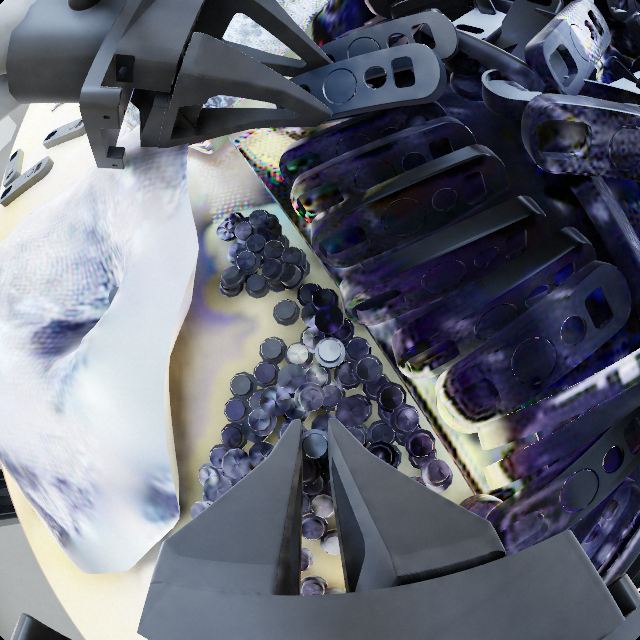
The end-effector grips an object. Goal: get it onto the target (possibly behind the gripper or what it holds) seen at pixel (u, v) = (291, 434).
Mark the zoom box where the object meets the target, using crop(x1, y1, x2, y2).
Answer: crop(260, 400, 370, 510)
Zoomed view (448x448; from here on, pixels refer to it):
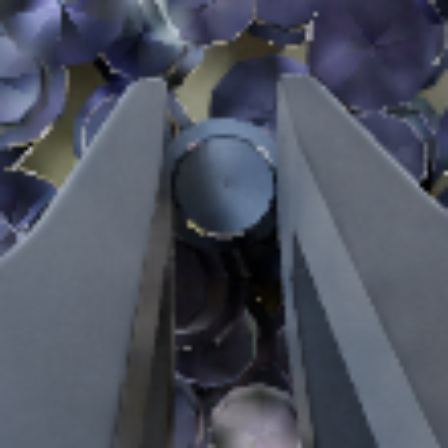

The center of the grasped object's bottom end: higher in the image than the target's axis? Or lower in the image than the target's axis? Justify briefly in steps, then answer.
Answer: Leading end at (222,184), target at (127,140)
Gap along the axis ≈ 6.2 mm
Pushed straight on, it lands at (226,179)
Its miss has a component of 38.0 px toward the bottom of the picture
Scale that way ≈ 9.6 px/mm
Offset = 38.0 / 9.6 = 4.0 mm
Answer: Lower

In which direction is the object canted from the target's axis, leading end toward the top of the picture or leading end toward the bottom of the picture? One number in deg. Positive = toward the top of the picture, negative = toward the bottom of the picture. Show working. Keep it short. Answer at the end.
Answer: Leading end at (222,184)
10 mm back along its center line: (226,187)
If it were straight, that would be at (214,193)
The difference has a component of 6.5 px toward the top of the picture
At about 10.96 px/mm, that's 6.5 / 10.96 = 0.6 mm
Its rear end leans asin(0.6 / 10) = 3° that way, so its leading end points toward the bottom of the picture
Answer: -3
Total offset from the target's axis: 10.9 mm
